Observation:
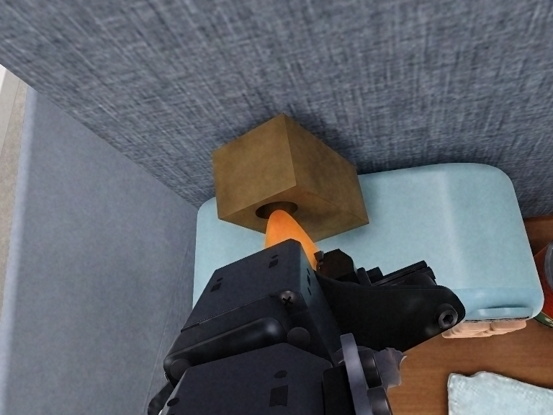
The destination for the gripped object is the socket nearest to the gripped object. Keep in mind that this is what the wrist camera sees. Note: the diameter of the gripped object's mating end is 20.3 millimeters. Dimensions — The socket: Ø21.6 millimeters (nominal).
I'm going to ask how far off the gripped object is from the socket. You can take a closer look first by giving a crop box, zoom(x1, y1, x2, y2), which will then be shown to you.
zoom(230, 160, 330, 260)
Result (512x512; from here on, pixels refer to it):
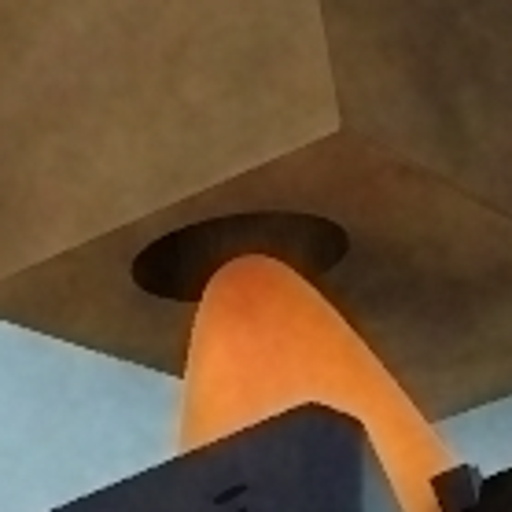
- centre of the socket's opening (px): (240, 258)
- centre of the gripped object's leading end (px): (240, 259)
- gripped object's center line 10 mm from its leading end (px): (269, 356)
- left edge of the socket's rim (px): (131, 275)
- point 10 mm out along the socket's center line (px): (255, 353)
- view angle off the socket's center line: 67.3 deg
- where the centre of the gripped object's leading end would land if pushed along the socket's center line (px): (234, 224)
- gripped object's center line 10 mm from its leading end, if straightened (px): (256, 359)
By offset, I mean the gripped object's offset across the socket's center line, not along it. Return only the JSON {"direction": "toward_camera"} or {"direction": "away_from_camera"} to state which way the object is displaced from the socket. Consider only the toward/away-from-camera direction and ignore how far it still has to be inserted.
{"direction": "toward_camera"}
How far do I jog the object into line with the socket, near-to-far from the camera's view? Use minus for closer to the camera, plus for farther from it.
+8.4 mm
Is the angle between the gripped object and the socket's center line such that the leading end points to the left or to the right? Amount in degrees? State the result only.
left, 7.1 deg
